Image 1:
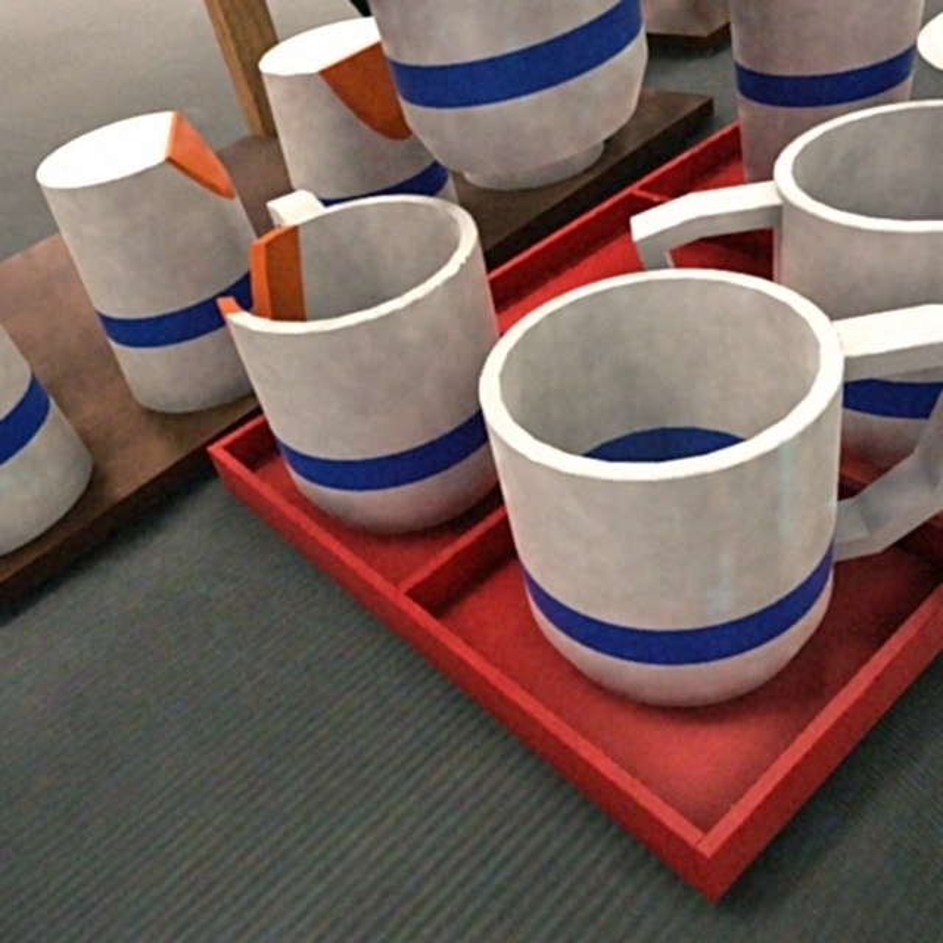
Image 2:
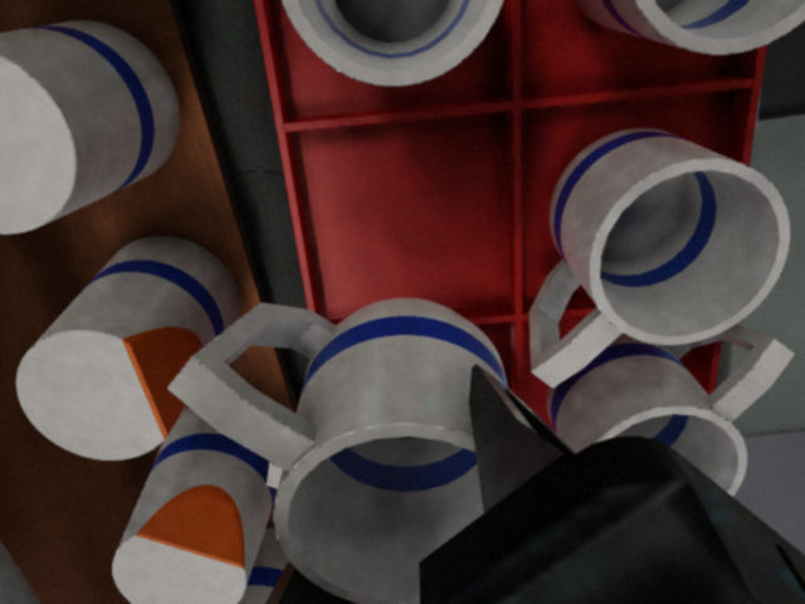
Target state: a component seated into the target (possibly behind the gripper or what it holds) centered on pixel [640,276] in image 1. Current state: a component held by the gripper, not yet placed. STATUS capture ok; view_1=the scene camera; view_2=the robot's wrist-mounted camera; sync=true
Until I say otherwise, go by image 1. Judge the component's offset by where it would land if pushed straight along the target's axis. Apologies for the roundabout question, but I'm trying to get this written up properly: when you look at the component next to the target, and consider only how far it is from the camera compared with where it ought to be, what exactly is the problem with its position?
It's too close to the camera
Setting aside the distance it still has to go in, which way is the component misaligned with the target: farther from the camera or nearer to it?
Nearer
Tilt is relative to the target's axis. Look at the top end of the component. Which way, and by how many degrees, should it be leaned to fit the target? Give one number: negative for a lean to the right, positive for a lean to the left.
-4°
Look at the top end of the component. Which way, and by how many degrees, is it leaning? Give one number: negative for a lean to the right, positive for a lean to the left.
+4°
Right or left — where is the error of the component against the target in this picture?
Left
